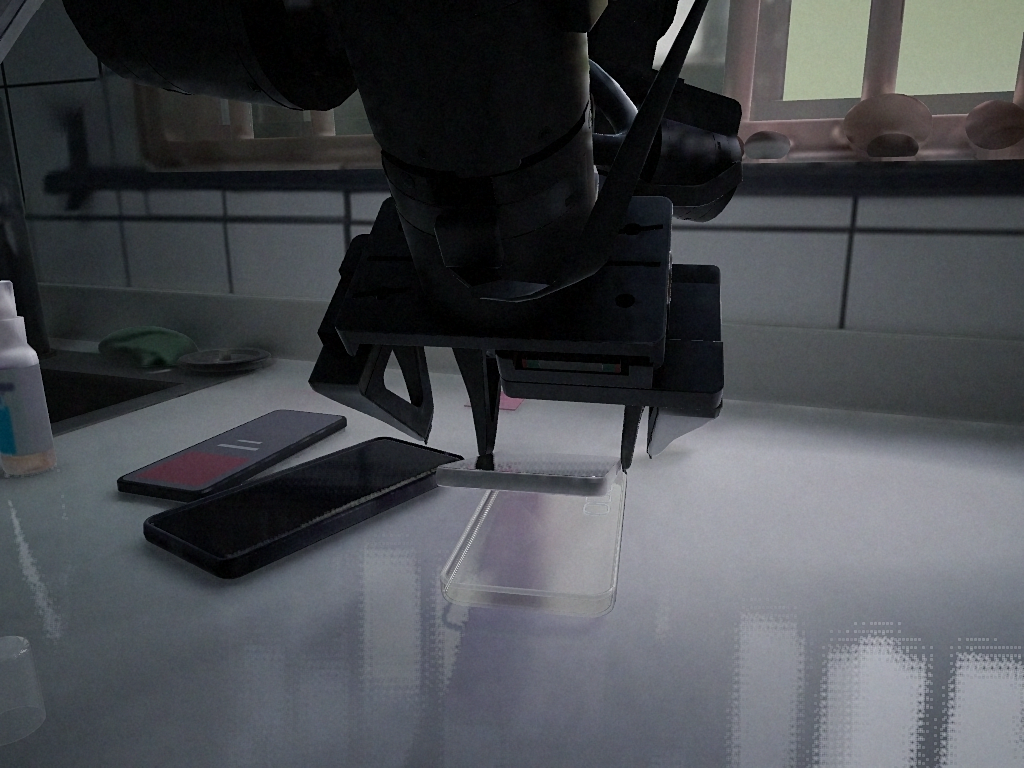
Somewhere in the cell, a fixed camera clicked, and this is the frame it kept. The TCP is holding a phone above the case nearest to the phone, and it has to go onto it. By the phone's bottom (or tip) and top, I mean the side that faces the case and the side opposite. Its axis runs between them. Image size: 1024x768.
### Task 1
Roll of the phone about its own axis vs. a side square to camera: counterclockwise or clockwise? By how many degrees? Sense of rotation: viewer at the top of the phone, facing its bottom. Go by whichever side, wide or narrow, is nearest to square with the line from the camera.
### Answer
clockwise, 8°

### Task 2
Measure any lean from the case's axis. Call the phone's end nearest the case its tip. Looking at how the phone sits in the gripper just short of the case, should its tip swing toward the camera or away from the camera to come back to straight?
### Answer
Its tip should swing 16° away from the camera.

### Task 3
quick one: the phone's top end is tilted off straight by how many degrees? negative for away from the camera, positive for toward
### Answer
-16°

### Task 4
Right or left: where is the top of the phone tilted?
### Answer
right

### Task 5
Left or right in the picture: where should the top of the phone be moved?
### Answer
Left

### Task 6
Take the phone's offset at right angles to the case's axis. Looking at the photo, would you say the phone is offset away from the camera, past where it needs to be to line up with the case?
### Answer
No

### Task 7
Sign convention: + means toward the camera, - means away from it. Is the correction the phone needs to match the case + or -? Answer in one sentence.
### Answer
The correction is -.

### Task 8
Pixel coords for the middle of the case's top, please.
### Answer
(547, 514)

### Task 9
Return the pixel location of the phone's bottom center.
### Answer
(542, 479)

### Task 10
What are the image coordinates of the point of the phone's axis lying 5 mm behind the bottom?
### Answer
(543, 468)

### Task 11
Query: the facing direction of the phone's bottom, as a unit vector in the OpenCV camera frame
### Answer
[-0.05, 1.00, -0.03]

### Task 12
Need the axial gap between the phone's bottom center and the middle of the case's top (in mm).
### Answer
20 mm

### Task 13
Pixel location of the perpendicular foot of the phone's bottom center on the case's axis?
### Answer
(547, 476)

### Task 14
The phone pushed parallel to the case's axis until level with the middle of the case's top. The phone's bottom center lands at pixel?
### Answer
(542, 517)

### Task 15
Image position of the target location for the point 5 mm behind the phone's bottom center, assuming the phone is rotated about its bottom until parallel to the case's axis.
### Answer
(542, 469)

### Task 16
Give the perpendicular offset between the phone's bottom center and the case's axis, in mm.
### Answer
4 mm
